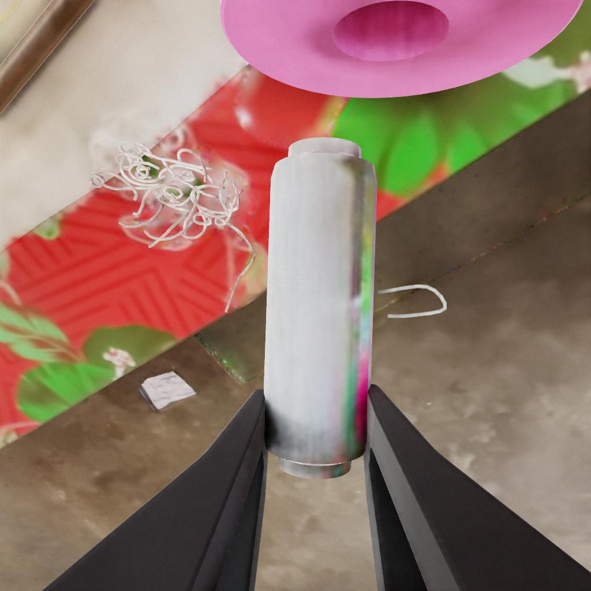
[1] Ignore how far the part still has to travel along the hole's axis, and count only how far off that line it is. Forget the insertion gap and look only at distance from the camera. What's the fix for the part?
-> Move it away from the camera.

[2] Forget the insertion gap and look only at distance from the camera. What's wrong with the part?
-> Too close to the camera.

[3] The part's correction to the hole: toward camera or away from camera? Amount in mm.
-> Away from camera, 2.8 mm.

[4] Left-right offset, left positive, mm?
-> 14.8 mm

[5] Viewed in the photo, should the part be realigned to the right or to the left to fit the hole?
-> Right

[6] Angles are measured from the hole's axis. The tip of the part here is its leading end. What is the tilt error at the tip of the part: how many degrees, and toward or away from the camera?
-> 3° away from the camera
